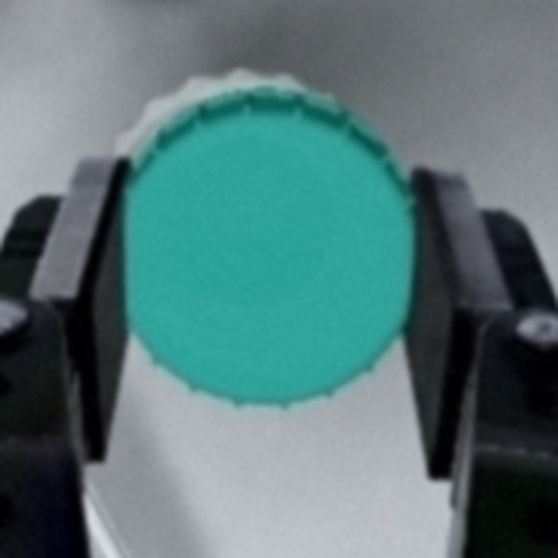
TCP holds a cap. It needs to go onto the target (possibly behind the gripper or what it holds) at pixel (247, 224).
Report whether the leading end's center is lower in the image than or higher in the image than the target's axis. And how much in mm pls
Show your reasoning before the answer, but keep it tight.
Leading end at (266, 241), target at (247, 224)
Gap along the axis ≈ 19.0 mm
Pushed straight on, it lands at (251, 240)
Its miss has a component of 16.0 px down in the image
Scale that way ≈ 6.69 px/mm
Offset = 16.0 / 6.69 = 2.4 mm
Answer: Lower, 2.4 mm
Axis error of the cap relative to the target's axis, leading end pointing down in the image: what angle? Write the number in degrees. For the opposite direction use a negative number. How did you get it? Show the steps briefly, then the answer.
Leading end at (266, 241)
10 mm back along its center line: (266, 264)
If it were straight, that would be at (275, 241)
The difference has a component of 23.0 px down in the image
At about 8.12 px/mm, that's 23.0 / 8.12 = 2.8 mm
Its back end leans asin(2.8 / 10) = 16° that way, so its leading end points up in the image
Answer: -16
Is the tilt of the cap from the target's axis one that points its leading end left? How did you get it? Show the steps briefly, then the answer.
Leading end at (266, 241)
10 mm back along its center line: (266, 264)
If it were straight, that would be at (275, 241)
The difference has a component of 8.8 px left
At about 8.06 px/mm, that's 8.8 / 8.06 = 1.1 mm
Its back end leans asin(1.1 / 10) = 6° that way, so its leading end points right
Answer: No
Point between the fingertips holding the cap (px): (266, 235)
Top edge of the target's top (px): (248, 67)
